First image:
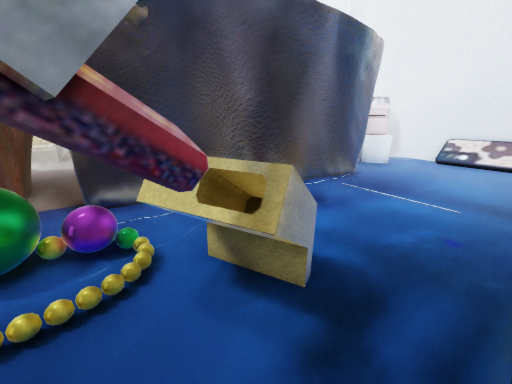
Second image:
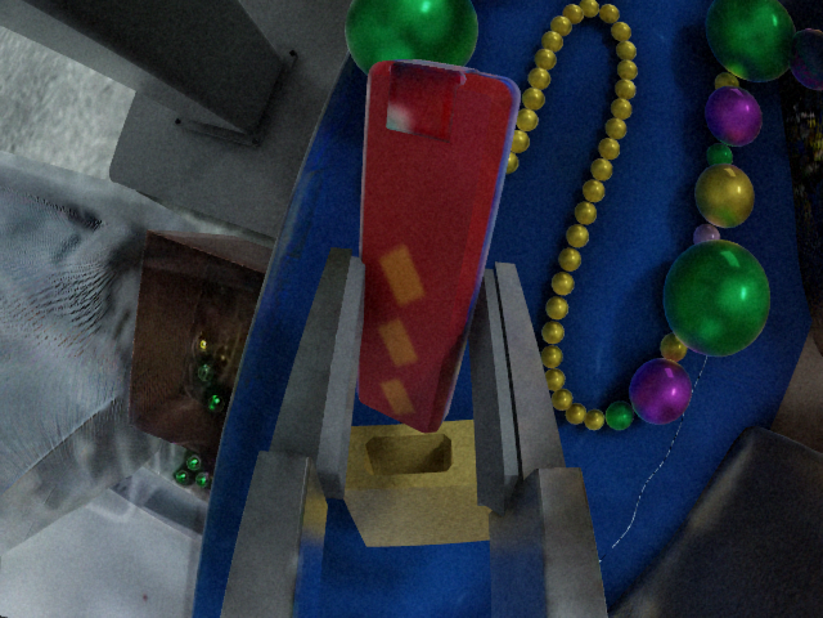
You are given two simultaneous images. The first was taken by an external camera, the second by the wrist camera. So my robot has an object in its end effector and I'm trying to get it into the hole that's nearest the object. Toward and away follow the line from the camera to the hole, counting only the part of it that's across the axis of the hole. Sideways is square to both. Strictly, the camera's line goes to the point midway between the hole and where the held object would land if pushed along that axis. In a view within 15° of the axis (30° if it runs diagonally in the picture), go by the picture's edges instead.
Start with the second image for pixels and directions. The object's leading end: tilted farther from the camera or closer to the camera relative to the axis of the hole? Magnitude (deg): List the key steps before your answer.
If it were straight, the object would be seen about 38° from end-on
It's seen about 37° from end-on
Its tail end leans 38 - 37 = 1° closer to the camera, so its leading end points farther from the camera
Final answer: 1° farther
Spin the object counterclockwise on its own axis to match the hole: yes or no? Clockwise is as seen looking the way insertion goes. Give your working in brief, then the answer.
Across its leading end, its midline runs from [364, 390] to [440, 426]
Matched to the hole, that would run from [358, 406] to [443, 410]
So it's rolled about 29° clockwise
Final answer: Yes
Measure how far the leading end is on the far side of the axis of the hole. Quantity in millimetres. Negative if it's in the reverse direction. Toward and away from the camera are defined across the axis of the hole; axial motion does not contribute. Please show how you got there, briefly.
The second image: leading end at [401, 408], hole at [408, 454]
The first image: leading end at [184, 159], hole at [229, 189]
Let g be the gap along the axis, d the offset away from the second image's camera, and s the offset to the right in the second image
s ≈ -0.2 mm
In the second image it looks 11.9 mm out along the axis: 0.52 g + 0.85 d = 11.9
In the first image it looks 13.5 mm out along the axis: 0.57 g - 0.33 d + 0.75 s = 13.5
Solving: g = 23.7 mm, d = -0.5 mm
Final answer: -0.5
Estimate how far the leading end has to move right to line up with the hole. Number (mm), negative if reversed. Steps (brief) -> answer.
Leading end at [401, 408], hole at [408, 454]
Gap along the axis ≈ 23.7 mm
Pushed straight in, it lands at [407, 455]
Its miss has a component of 0.7 px left
Scale that way ≈ 3.34 px/mm
Offset = 0.7 / 3.34 = 0.2 mm
Final answer: +0.2
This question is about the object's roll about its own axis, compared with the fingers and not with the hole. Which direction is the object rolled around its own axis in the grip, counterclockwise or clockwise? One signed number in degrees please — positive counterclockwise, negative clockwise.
-27
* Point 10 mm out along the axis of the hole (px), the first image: [213, 179]
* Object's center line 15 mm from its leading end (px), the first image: [127, 128]
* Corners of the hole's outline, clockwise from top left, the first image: [204, 167], [268, 175], [258, 215], [193, 201]
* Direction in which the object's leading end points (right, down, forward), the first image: [0.52, 0.31, 0.79]
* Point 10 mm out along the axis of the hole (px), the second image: [405, 436]
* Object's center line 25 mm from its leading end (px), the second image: [410, 338]
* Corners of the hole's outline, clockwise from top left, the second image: [365, 437], [450, 432], [454, 471], [363, 475]
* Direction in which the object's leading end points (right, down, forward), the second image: [-0.10, 0.77, 0.63]
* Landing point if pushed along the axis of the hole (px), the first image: [229, 187]
